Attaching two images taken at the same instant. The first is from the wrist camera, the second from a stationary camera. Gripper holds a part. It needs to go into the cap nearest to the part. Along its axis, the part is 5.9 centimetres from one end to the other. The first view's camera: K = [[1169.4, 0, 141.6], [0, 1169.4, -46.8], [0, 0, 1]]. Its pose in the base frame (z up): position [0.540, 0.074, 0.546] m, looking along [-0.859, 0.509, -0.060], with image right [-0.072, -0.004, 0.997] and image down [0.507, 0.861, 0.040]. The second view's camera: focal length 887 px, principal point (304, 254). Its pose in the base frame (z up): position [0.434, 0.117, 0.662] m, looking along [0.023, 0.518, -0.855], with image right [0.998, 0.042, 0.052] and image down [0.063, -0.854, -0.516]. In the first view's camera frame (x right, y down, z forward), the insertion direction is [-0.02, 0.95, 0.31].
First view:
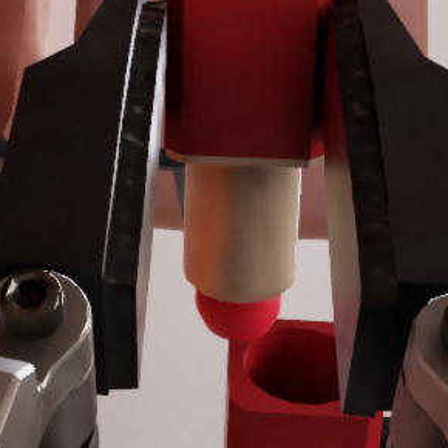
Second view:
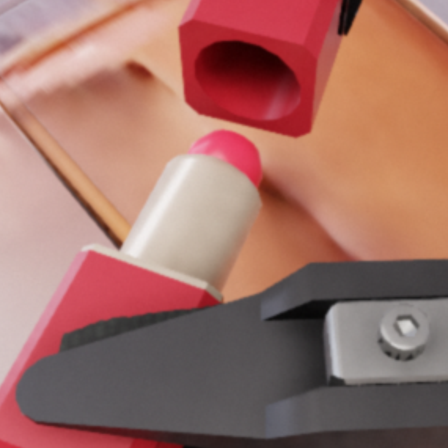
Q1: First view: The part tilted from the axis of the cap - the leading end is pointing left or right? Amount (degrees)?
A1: Right, 1 degree
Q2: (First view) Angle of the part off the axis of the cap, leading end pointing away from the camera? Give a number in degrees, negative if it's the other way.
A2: -5
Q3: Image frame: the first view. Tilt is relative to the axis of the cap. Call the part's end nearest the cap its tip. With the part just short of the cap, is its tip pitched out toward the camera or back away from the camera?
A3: Out toward the camera
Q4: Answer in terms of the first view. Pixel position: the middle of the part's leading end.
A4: (237, 333)
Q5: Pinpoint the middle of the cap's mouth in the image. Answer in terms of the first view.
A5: (302, 364)
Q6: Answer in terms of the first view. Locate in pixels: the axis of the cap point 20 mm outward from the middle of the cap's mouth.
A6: (311, 240)
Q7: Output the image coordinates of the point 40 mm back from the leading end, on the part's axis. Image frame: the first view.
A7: (246, 60)
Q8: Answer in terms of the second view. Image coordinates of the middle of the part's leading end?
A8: (237, 142)
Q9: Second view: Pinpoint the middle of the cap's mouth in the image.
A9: (247, 82)
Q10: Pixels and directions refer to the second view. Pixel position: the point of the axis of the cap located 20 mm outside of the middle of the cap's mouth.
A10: (205, 186)
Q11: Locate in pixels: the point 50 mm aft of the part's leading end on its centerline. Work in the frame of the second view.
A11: (91, 430)
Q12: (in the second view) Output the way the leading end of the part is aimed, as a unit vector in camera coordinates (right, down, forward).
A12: [0.34, -0.80, 0.49]
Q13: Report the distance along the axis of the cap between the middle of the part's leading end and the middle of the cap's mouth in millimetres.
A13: 4 mm
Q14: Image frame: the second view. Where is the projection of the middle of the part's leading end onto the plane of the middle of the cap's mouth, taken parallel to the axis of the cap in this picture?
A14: (245, 121)
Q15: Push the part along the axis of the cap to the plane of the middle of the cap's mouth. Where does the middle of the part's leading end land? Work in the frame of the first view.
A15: (235, 358)
